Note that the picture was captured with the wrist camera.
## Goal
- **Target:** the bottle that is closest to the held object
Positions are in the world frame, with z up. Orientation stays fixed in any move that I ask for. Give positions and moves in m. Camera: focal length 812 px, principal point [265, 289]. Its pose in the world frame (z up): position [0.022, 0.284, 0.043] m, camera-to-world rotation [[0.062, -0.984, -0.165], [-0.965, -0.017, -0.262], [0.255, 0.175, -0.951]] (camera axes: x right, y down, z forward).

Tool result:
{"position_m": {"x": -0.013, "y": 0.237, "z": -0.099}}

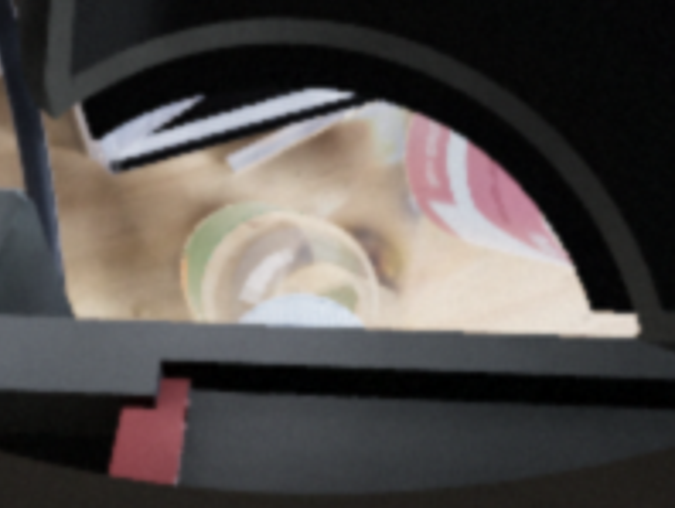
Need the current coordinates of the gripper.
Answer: {"x": -0.013, "y": 0.237, "z": -0.099}
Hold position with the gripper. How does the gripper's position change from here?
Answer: {"x": 0.000, "y": 0.000, "z": 0.000}
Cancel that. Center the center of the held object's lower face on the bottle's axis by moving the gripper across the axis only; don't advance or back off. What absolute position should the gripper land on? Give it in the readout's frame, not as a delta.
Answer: {"x": -0.008, "y": 0.223, "z": -0.099}
